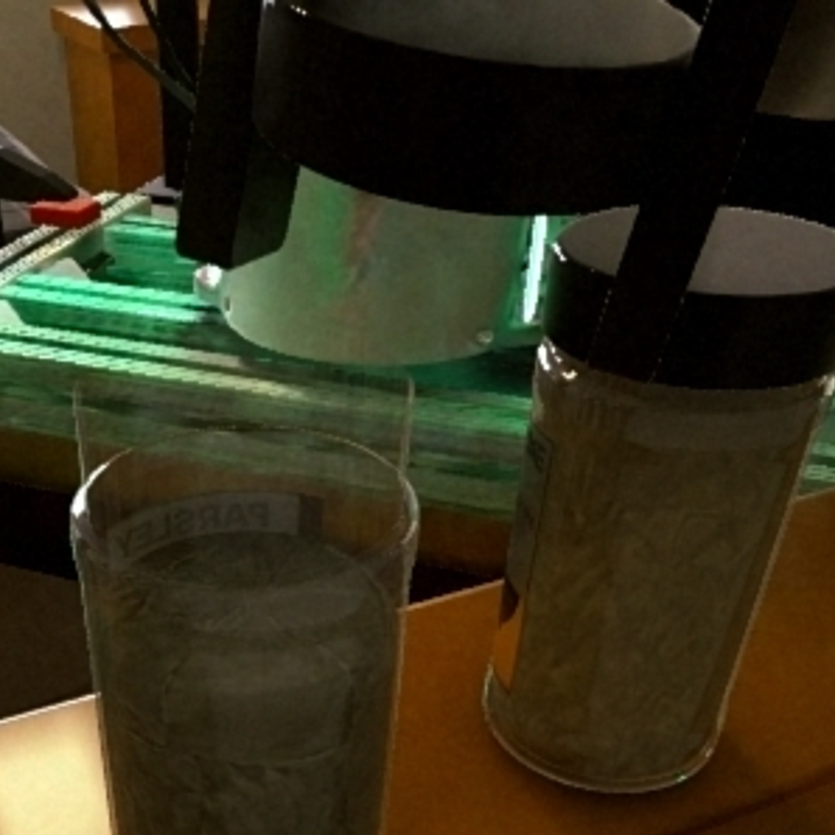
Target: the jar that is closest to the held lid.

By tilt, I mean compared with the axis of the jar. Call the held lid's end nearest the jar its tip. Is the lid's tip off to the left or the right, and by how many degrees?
The left, 6.3°
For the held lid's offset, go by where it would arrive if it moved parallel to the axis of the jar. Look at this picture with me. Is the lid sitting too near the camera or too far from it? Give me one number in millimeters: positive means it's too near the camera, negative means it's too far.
-9.8 mm
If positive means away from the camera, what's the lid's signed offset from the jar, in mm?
+9.8 mm
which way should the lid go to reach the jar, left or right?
left
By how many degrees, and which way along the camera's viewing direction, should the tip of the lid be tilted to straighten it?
5.6° toward the camera
